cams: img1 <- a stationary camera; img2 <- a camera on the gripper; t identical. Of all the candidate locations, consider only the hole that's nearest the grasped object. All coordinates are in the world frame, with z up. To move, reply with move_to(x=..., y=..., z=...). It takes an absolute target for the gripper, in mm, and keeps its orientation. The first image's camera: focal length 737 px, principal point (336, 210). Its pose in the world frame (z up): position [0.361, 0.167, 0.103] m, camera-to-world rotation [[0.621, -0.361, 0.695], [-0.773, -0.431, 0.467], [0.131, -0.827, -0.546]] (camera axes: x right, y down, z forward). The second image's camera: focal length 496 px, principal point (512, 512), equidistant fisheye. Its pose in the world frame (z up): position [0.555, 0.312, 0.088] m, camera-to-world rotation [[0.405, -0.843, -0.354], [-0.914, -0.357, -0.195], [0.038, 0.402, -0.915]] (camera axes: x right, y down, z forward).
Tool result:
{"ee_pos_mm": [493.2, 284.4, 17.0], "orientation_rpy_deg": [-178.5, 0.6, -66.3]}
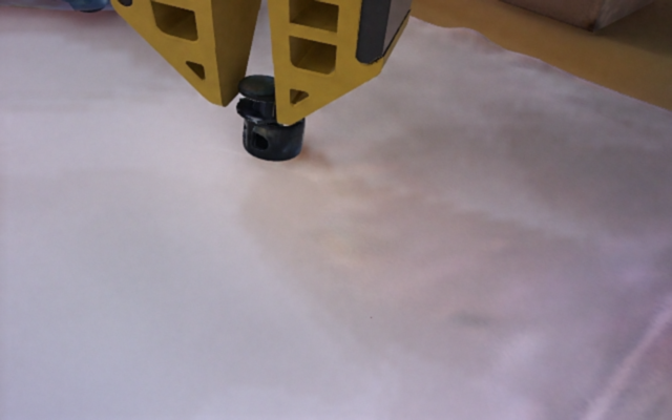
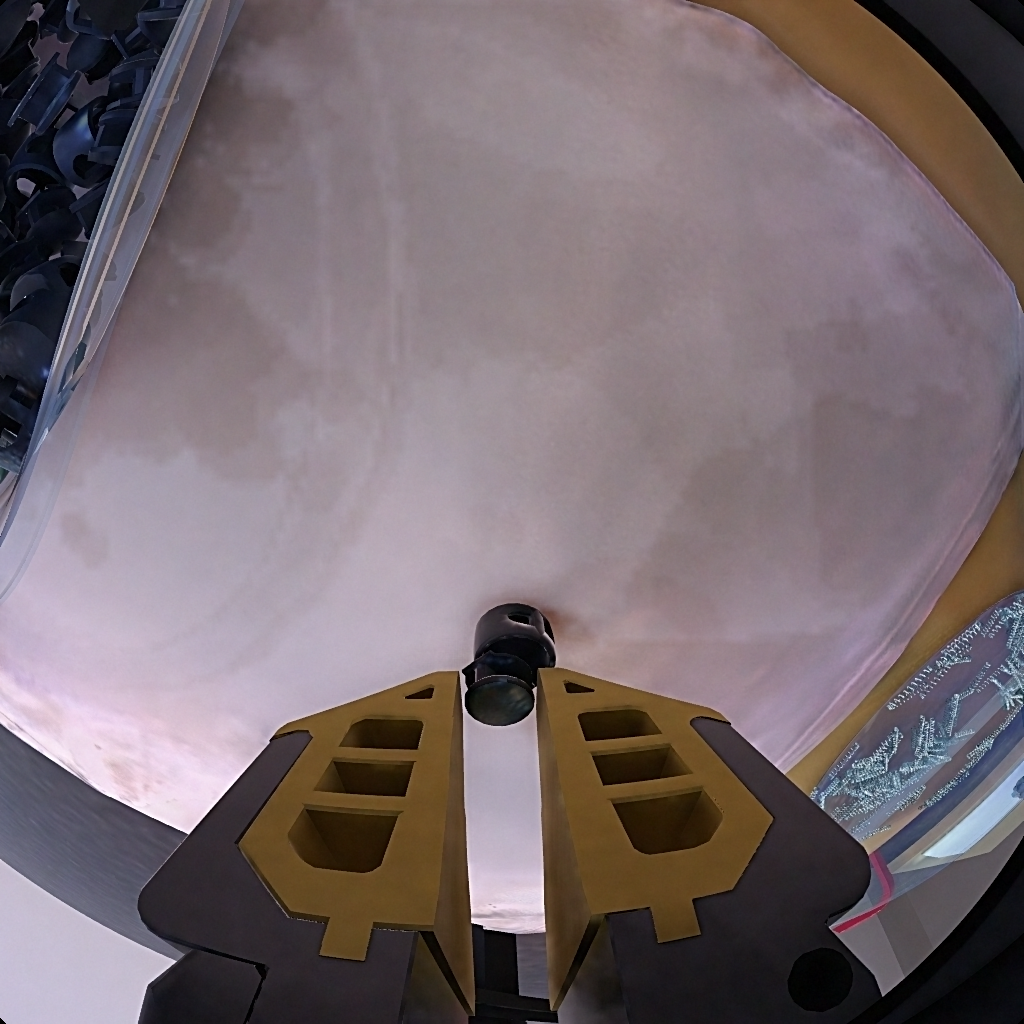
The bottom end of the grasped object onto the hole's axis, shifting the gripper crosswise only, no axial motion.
move_to(x=496.7, y=282.4, z=17.0)
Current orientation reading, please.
[-178.5, 0.6, -66.3]
